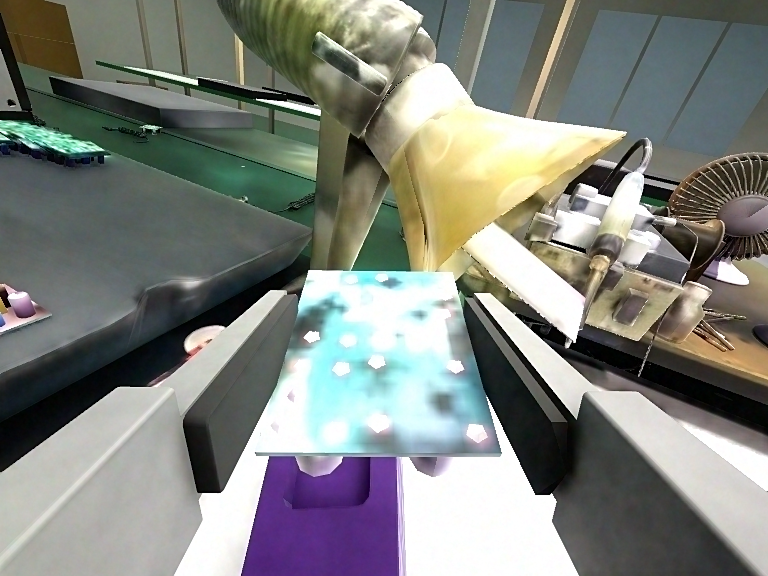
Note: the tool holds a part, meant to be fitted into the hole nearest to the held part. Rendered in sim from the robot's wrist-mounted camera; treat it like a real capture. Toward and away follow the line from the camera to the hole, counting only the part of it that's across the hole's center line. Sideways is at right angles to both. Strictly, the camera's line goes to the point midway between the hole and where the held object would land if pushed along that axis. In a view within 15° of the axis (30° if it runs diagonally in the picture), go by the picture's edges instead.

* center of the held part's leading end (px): (378, 381)
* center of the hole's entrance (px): (331, 443)
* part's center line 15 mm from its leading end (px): (378, 343)
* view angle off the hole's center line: 26 degrees
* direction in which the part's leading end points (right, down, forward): [-0.02, 0.78, 0.63]
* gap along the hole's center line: 72 mm
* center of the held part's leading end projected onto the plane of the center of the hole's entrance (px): (403, 469)
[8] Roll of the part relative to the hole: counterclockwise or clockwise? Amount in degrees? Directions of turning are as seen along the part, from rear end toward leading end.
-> 0 degrees
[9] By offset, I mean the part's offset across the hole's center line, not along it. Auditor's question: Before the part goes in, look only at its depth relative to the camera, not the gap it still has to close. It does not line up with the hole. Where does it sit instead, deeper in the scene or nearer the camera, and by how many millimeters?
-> Nearer the camera, 26 mm
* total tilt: 10 degrees
